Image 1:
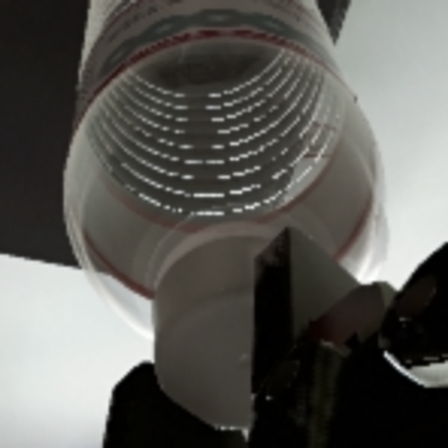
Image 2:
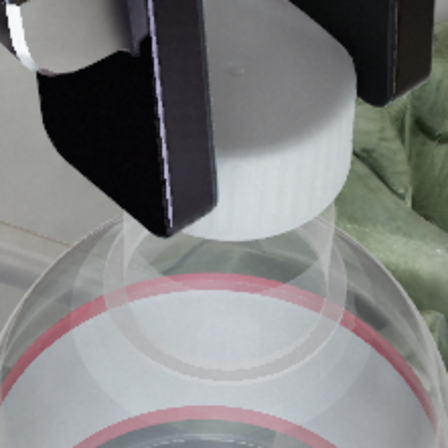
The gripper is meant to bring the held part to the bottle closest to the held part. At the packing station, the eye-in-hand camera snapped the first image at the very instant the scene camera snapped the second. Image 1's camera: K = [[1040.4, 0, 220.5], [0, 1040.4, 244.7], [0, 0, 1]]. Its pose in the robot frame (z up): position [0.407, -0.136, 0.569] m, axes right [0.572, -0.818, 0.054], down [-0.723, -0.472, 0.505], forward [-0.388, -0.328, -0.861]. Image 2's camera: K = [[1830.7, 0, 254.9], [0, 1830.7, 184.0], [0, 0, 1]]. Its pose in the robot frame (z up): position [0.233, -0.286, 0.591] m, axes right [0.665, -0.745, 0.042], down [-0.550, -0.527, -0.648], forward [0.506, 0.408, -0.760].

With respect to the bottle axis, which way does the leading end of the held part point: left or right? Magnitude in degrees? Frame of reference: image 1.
0°
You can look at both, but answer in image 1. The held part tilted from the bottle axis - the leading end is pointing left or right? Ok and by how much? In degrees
0°
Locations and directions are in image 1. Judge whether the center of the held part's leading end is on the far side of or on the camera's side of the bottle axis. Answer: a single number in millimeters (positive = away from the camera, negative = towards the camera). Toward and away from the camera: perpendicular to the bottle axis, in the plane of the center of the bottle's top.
-7.1
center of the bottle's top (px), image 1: [238, 298]
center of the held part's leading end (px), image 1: [240, 312]
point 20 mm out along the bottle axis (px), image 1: [247, 369]
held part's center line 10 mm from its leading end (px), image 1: [244, 350]
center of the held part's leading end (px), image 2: [230, 147]
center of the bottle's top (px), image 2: [225, 277]
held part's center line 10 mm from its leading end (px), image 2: [233, 86]
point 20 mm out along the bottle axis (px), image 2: [231, 165]
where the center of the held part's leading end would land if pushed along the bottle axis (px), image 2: [226, 229]
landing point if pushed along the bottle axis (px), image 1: [234, 262]
